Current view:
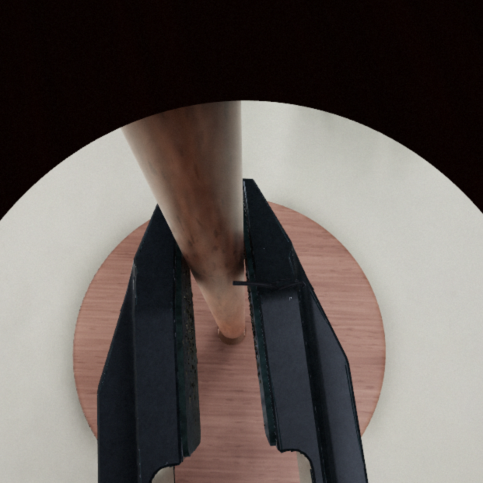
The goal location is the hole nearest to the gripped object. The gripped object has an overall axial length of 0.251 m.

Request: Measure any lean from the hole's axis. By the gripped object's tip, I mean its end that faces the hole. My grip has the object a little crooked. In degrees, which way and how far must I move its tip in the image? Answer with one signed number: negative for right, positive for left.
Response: 2°
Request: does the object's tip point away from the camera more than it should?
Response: yes
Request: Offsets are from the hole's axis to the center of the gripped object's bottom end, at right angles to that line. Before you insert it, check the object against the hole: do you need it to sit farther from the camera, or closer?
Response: Closer
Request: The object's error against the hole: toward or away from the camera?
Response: Away
